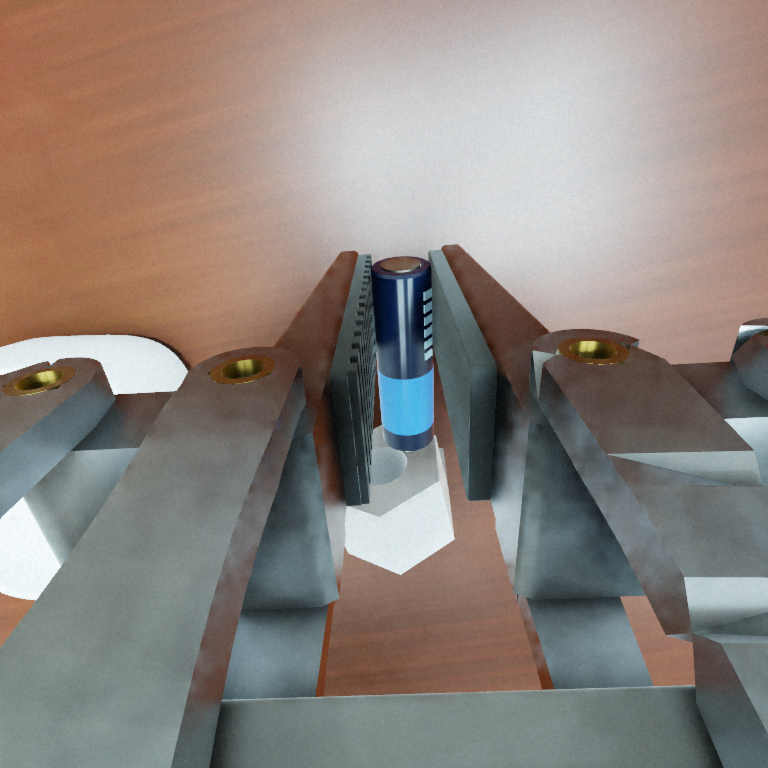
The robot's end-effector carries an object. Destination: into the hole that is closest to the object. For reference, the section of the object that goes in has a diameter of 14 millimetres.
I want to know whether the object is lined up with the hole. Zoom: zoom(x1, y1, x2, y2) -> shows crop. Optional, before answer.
zoom(280, 270, 570, 560)
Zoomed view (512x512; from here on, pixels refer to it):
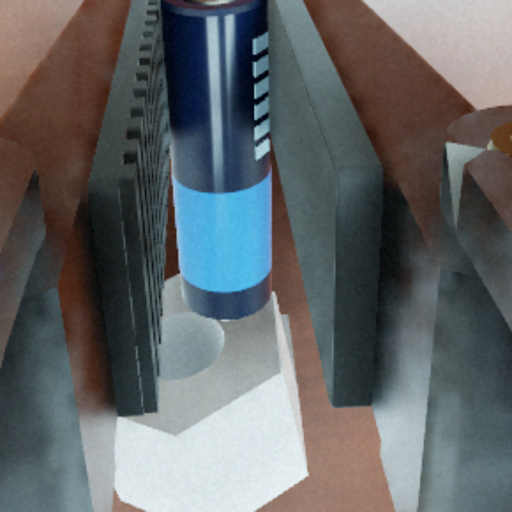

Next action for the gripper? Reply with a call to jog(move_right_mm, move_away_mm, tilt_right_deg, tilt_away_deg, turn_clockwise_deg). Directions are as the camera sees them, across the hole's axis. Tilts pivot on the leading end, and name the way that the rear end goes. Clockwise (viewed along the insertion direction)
jog(-9.5, 2.1, -10, 0, 0)

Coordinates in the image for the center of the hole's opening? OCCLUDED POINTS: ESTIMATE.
(179, 344)

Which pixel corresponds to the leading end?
(226, 300)

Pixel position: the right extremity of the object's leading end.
(267, 293)

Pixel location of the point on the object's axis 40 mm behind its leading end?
(216, 64)

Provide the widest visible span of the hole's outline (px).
93 px

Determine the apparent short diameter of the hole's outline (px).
64 px

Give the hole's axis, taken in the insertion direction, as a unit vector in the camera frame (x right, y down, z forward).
[0.23, 0.80, 0.55]

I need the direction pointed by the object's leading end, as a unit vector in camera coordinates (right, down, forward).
[0.06, 0.84, 0.54]

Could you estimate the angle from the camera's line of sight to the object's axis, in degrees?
50 degrees

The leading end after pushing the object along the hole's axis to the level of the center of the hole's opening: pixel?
(236, 336)

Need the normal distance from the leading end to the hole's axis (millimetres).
9.7 mm

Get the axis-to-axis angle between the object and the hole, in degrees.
10 degrees
